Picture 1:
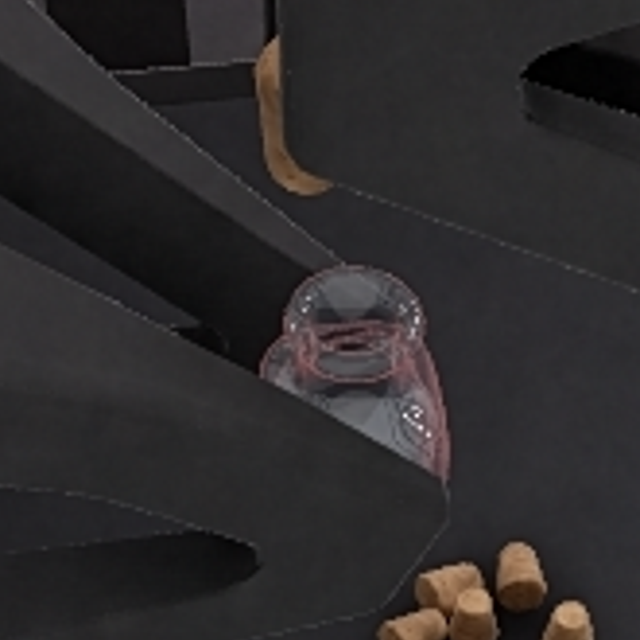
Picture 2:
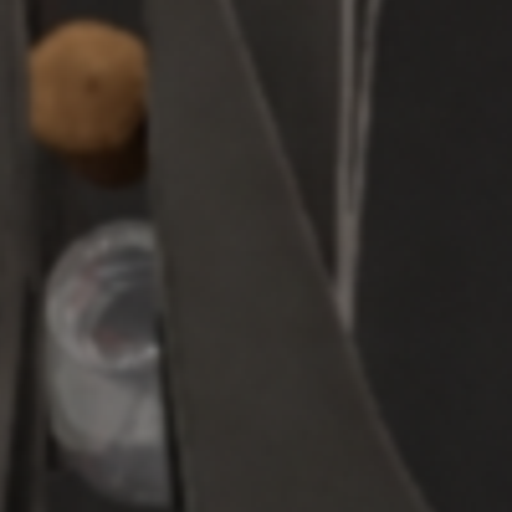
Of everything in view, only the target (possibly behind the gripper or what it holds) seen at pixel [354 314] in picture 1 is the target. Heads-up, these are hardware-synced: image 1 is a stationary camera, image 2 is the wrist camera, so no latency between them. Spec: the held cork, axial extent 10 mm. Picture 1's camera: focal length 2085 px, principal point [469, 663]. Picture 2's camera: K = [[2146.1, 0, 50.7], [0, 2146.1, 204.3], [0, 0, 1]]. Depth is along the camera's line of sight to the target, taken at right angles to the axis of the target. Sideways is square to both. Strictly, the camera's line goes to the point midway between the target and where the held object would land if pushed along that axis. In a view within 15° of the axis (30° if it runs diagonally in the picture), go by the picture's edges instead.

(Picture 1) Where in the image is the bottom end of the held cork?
[304, 171]
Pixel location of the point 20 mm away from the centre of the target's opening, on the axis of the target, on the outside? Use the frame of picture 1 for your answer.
[350, 112]
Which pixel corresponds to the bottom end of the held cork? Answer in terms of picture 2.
[119, 150]
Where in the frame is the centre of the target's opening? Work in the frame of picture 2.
[123, 292]
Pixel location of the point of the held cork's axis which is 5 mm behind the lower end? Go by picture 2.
[101, 118]
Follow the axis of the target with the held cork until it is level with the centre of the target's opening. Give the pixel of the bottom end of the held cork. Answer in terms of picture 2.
[160, 244]
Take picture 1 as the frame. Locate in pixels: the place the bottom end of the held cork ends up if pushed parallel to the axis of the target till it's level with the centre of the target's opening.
[309, 294]
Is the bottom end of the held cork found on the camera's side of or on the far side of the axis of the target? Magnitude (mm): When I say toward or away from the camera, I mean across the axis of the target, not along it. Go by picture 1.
2.1 mm to the far side
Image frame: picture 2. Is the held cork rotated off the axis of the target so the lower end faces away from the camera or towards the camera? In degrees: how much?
7 degrees away
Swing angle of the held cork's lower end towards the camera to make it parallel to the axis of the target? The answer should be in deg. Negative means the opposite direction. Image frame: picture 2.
7
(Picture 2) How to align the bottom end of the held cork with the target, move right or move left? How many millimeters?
3.4 mm left
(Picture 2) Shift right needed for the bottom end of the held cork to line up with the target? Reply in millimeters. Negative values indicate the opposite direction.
-3.4
